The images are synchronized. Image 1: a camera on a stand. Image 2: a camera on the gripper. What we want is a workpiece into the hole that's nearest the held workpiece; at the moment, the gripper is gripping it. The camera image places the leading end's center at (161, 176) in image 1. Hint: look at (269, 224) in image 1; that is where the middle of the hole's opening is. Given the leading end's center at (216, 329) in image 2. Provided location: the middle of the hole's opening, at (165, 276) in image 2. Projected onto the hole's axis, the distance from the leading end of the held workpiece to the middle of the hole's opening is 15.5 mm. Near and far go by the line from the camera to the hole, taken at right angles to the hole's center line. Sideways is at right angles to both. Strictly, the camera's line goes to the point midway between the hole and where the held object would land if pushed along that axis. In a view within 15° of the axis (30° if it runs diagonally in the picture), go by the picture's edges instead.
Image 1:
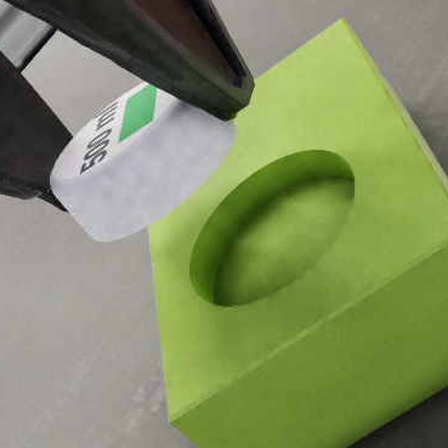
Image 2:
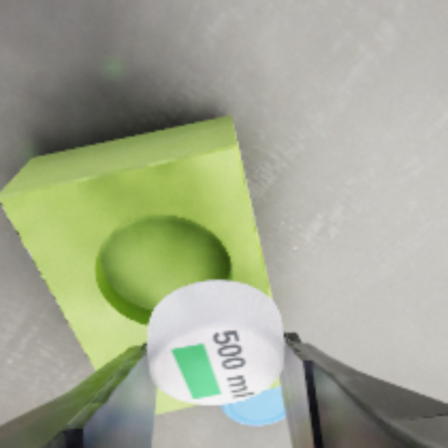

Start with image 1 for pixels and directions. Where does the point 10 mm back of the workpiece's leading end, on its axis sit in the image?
(126, 134)
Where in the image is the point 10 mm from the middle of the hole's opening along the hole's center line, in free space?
(236, 188)
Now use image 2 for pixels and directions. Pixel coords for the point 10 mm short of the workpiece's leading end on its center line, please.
(217, 361)
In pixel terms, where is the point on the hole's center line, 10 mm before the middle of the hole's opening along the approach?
(163, 298)
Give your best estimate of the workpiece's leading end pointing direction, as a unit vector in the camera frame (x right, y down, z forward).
[-0.13, -0.66, 0.74]
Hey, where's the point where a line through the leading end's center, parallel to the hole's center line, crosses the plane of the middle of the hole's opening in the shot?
(215, 293)
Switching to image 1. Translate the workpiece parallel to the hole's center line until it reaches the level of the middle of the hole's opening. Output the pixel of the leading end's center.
(213, 230)
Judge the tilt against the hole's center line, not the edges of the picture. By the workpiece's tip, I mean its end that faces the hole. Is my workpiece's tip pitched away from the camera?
No.
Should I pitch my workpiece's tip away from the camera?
Yes.
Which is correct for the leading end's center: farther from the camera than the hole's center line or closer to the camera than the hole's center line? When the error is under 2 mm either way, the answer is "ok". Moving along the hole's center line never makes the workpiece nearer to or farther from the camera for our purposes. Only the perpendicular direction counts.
farther
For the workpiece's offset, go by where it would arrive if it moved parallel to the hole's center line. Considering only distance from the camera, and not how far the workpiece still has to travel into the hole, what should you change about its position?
Move it closer to the camera
